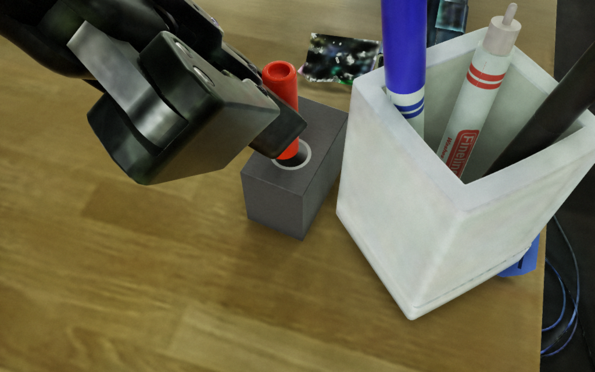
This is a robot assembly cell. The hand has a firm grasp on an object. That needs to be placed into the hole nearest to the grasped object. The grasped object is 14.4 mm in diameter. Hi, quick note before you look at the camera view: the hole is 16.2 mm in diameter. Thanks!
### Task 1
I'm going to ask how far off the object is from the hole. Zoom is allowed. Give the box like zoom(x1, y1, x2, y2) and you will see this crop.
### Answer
zoom(170, 10, 340, 180)
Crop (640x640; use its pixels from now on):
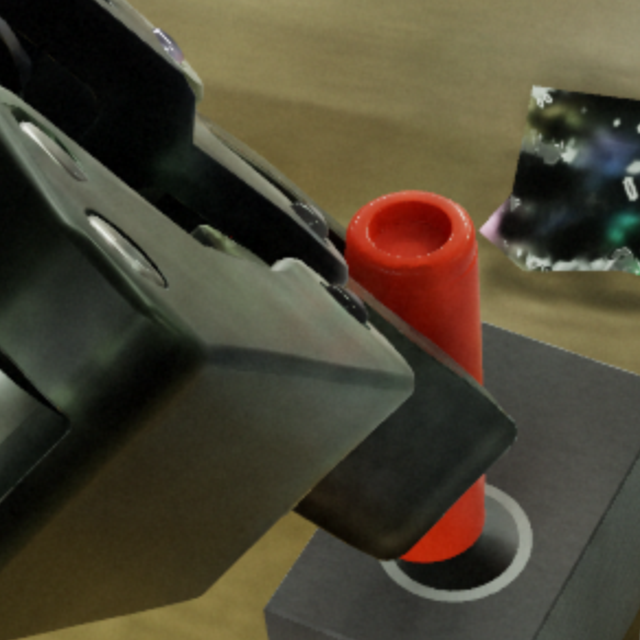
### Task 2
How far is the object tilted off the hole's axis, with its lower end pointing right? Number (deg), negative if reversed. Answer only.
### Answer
0
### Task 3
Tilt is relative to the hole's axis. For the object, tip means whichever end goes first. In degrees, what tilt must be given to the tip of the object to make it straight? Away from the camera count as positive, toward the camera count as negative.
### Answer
+3°
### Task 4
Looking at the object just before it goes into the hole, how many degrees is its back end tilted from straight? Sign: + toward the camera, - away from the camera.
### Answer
-3°
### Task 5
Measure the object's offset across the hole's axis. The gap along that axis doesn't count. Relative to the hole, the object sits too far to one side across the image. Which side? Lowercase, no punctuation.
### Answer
left
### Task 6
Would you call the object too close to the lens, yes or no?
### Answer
Yes
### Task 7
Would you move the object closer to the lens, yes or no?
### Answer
No
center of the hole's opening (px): [454, 538]
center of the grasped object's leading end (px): [425, 518]
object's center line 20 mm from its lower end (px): [419, 401]
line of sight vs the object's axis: 42°
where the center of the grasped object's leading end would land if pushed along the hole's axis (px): [427, 549]
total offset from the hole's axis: 4 mm
